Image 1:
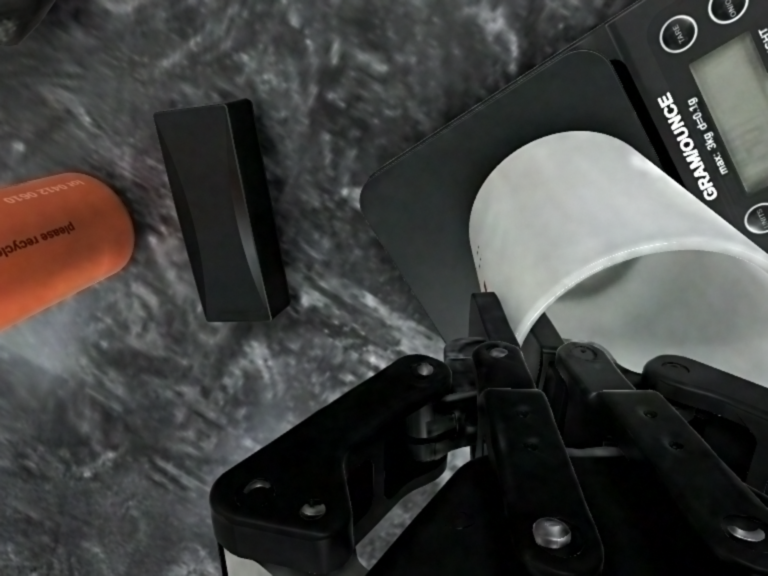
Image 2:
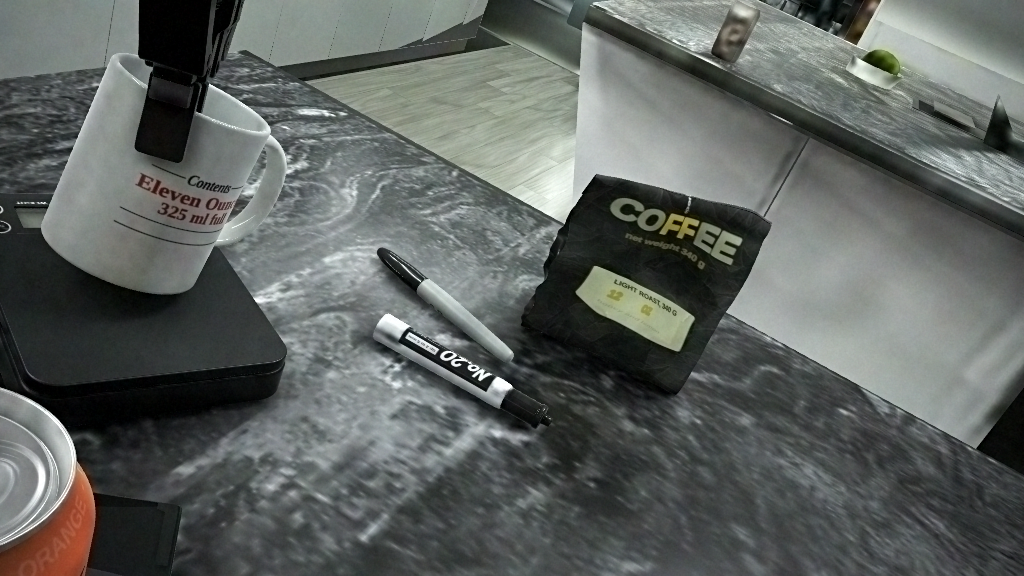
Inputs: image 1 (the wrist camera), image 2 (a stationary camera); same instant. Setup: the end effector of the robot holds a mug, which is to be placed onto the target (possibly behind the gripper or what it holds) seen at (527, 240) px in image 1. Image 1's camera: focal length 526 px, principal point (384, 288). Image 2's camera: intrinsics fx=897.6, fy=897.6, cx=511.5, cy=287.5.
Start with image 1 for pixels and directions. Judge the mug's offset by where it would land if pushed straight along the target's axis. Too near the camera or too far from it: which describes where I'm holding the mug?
Too near the camera.
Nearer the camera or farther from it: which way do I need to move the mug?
Farther from it.
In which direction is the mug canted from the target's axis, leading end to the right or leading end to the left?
Left
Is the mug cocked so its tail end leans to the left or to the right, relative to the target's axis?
Right
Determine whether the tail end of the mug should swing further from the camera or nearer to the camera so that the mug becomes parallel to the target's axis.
Nearer
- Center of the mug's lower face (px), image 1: (560, 221)
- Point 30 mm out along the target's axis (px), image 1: (529, 260)
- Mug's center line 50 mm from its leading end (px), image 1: (597, 282)
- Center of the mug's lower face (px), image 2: (120, 255)
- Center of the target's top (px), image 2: (135, 296)
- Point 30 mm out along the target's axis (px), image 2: (145, 249)
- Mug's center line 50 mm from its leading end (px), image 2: (158, 172)
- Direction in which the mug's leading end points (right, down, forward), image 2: [-0.49, 0.84, 0.22]
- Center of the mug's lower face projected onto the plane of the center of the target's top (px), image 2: (115, 278)
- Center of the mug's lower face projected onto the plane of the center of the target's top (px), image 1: (558, 213)
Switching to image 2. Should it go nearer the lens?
Yes
